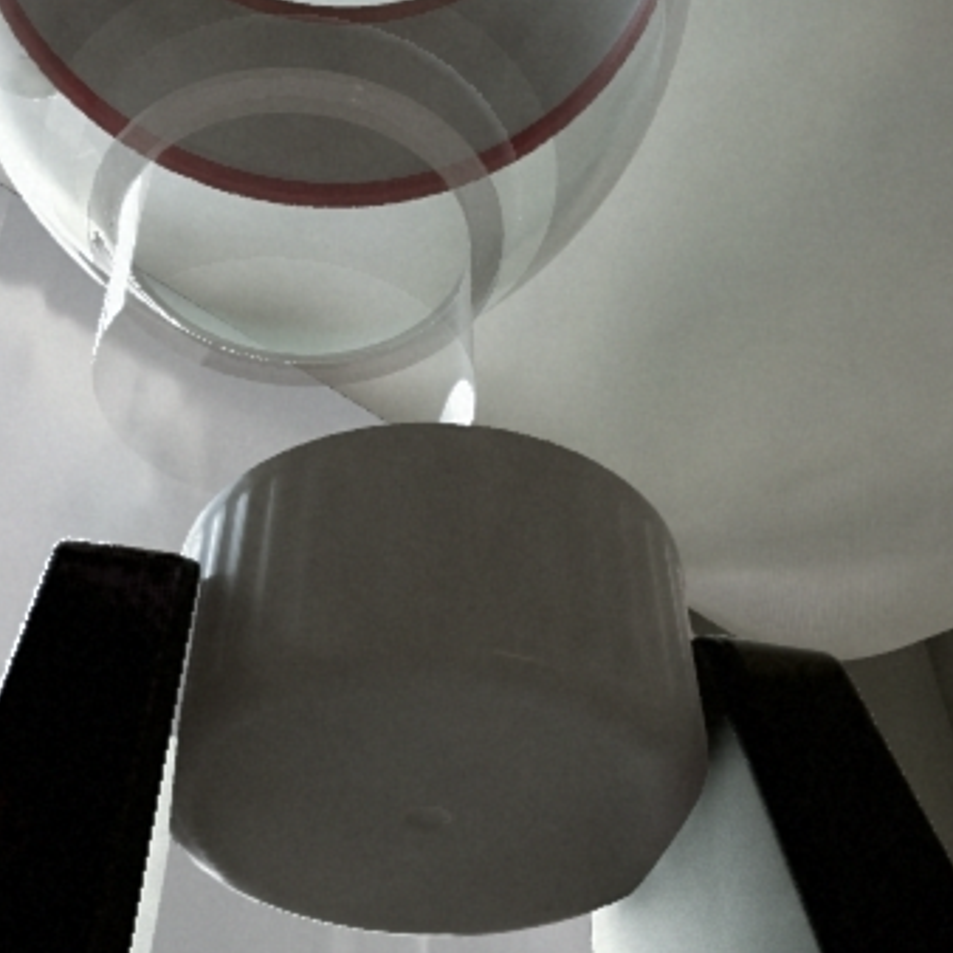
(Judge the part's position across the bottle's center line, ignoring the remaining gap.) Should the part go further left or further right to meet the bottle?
left
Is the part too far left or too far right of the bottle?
right
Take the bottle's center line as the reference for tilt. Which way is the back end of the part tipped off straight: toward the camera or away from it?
The back end is tipped toward the camera.
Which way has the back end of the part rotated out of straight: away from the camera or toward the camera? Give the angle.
Toward the camera, 6.8°
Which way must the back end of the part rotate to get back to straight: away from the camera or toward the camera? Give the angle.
Away from the camera, 6.8°
